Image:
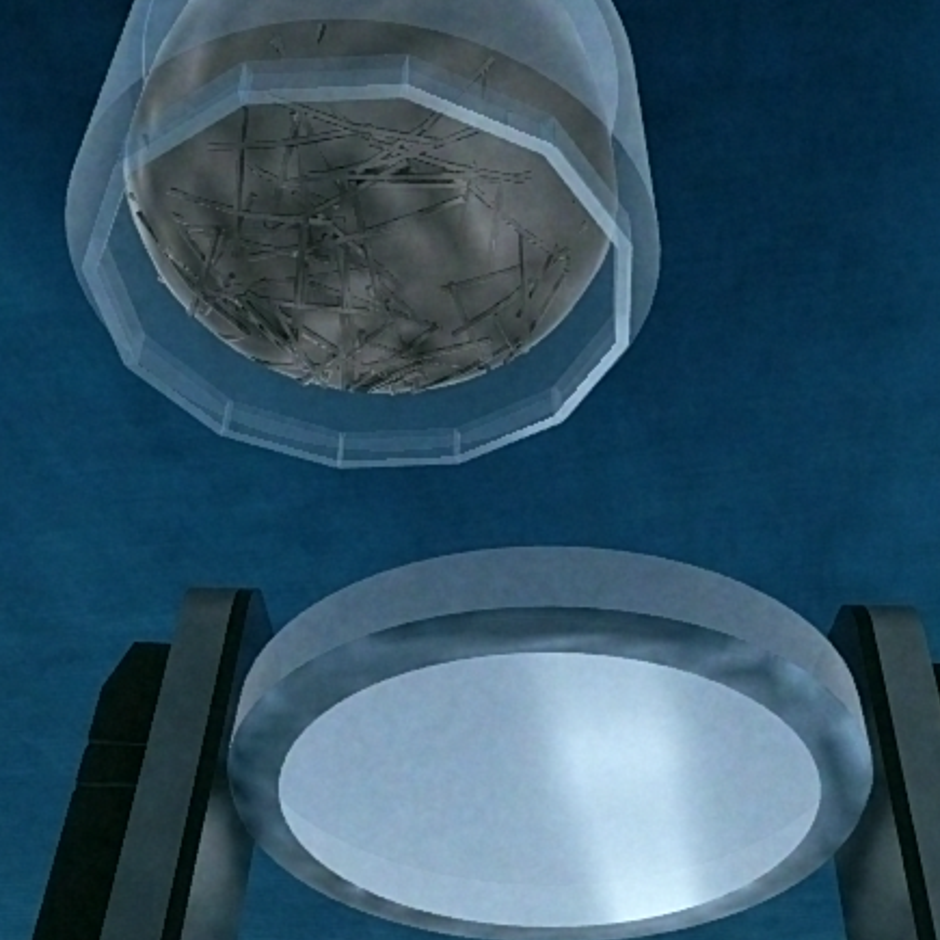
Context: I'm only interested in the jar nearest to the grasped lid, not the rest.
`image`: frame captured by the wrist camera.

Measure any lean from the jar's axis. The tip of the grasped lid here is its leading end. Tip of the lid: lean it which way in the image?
Left
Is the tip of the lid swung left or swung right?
It's swung right.
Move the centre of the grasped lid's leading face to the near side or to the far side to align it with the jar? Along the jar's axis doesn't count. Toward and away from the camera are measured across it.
near side
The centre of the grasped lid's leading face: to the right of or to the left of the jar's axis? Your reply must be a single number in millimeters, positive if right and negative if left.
19.4
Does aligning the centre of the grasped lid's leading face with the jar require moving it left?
yes
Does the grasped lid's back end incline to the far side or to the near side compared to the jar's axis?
near side
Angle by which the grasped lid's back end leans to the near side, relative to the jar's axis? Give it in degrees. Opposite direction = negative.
7
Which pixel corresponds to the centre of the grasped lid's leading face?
(548, 744)
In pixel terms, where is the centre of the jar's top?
(366, 308)
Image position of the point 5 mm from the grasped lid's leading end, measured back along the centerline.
(548, 790)
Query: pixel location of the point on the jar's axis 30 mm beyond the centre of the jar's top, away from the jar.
(343, 560)
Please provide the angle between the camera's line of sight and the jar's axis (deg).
46°
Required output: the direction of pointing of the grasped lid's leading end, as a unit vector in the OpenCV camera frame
[0.01, -0.68, 0.73]
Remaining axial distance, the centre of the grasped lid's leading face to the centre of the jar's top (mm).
35.0 mm
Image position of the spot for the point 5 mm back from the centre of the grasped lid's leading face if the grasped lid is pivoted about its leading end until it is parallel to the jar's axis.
(550, 793)
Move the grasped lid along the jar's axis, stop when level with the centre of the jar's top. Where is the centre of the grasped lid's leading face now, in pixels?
(540, 465)
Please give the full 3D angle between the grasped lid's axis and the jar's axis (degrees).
7°
